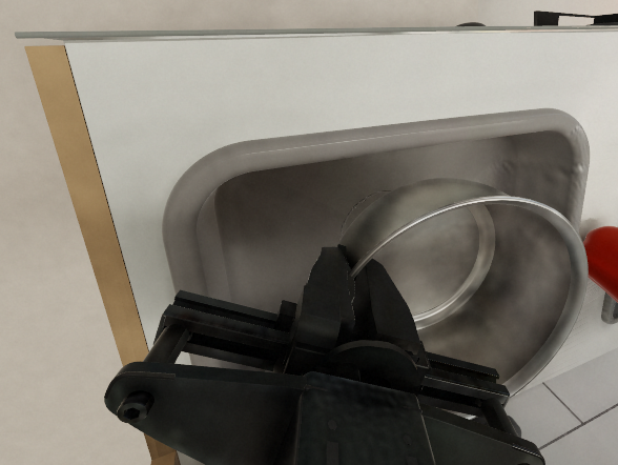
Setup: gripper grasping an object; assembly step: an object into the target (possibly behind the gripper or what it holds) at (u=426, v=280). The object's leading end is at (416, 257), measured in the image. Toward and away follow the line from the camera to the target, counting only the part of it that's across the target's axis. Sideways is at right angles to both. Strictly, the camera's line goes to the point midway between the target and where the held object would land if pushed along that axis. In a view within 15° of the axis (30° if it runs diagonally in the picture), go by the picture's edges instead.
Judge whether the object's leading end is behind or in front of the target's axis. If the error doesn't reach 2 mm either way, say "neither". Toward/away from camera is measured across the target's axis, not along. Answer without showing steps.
In front
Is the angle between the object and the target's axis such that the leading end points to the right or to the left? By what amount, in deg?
Right, 5°
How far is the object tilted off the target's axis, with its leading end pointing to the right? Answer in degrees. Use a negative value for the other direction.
5
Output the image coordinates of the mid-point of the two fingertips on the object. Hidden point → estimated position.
(341, 276)
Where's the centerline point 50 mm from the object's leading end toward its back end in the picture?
(467, 326)
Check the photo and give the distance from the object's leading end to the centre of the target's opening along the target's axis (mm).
6 mm
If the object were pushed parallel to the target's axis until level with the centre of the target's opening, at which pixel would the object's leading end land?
(410, 251)
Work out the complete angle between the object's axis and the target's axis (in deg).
5°
